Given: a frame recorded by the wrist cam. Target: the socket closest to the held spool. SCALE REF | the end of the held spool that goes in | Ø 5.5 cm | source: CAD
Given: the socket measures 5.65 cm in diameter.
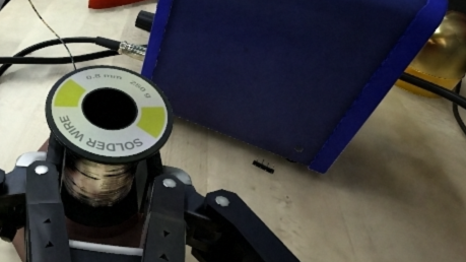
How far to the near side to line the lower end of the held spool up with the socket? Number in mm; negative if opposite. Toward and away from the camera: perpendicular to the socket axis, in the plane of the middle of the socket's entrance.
3

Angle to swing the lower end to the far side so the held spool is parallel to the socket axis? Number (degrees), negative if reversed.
-6

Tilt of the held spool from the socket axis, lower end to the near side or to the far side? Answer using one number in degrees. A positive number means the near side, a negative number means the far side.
-6
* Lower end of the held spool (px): [96, 177]
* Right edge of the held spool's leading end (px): [149, 188]
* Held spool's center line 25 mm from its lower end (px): [102, 149]
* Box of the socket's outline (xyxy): [41, 148, 147, 238]
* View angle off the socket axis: 37°
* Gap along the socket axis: 5 mm
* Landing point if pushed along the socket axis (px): [95, 183]
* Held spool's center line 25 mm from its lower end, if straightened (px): [102, 145]
